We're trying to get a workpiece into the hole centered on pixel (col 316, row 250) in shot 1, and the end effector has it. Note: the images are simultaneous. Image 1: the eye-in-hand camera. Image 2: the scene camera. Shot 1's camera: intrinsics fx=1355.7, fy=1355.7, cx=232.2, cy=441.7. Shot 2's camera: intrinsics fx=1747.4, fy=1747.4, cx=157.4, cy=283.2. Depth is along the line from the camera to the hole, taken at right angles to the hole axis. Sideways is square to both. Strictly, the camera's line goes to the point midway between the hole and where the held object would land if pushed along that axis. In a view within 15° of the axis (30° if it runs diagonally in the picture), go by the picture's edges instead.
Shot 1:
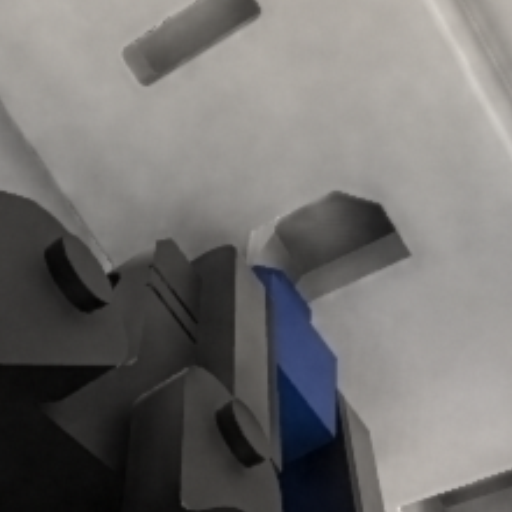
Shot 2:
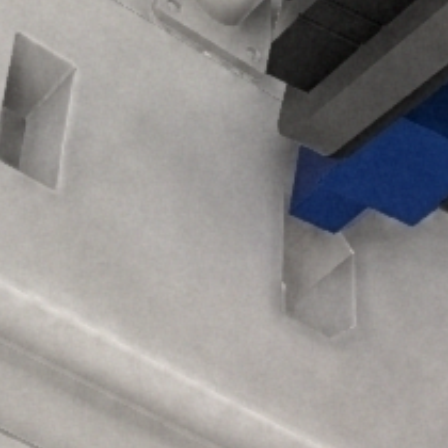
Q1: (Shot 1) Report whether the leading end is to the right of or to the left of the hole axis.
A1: Left
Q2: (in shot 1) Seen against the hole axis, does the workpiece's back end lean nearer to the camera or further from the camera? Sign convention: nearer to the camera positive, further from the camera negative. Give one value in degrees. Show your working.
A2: Leading end at (231, 319)
10 mm back along its center line: (224, 363)
If it were straight, that would be at (199, 363)
The difference has a component of 11.8 px nearer to the camera
At about 7.38 px/mm, that's 11.8 / 7.38 = 1.6 mm
Its back end leans asin(1.6 / 10) = 9° that way, so its leading end points further from the camera
Answer: 9
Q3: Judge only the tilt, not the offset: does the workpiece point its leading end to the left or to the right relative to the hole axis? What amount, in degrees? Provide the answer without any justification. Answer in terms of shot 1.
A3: Left, 13°
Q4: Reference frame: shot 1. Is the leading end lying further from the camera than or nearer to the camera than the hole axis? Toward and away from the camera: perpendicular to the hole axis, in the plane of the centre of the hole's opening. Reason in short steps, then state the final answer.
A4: Shot 1: leading end at (231, 319), hole at (316, 250)
Shot 2: leading end at (329, 167), hole at (319, 268)
Let g be the gap along the axis, d the offset away from shot 1's camera, and s the offset to the right in shot 1
s ≈ -3.4 mm
In shot 1 it looks 11.8 mm out along the axis: 0.52 g + 0.85 d + 0.02 s = 11.8
In shot 2 it looks 8.1 mm out along the axis: 0.83 g + 0.29 d - 0.48 s = 8.1
Solving: g = 3.7 mm, d = 11.7 mm
Answer: Further
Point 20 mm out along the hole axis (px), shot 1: (257, 338)
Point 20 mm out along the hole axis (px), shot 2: (442, 165)
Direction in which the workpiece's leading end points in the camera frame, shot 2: [-0.44, 0.39, 0.81]
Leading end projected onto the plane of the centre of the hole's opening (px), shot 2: (307, 186)
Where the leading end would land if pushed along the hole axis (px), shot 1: (242, 303)
